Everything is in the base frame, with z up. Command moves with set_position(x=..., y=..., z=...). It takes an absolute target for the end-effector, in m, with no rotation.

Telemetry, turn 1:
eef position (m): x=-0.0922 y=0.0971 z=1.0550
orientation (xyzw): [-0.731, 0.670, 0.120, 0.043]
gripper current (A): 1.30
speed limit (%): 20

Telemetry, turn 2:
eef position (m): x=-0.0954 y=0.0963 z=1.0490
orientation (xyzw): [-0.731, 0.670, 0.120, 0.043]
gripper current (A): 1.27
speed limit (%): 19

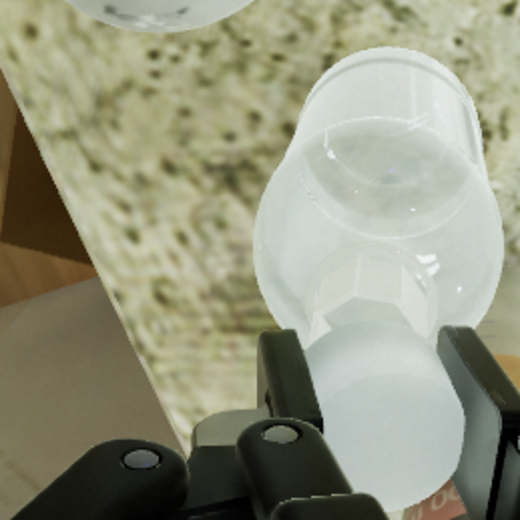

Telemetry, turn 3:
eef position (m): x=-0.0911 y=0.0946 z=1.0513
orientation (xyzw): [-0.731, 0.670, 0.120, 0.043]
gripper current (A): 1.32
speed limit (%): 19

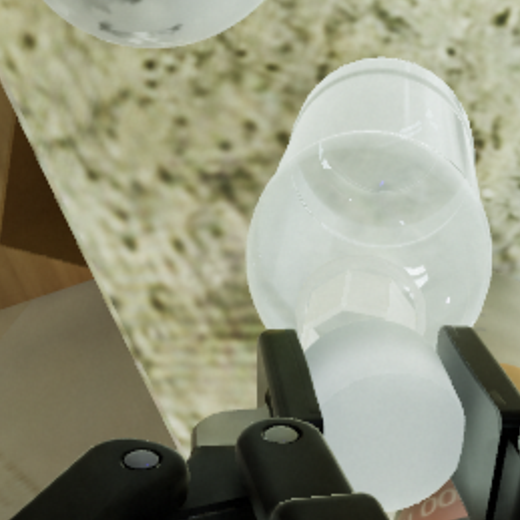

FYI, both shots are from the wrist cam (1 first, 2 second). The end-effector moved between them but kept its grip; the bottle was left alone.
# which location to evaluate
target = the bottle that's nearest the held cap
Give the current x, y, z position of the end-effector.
x=-0.0911 y=0.0946 z=1.0513
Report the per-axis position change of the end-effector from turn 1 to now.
x=0.0011 y=-0.0025 z=-0.0037
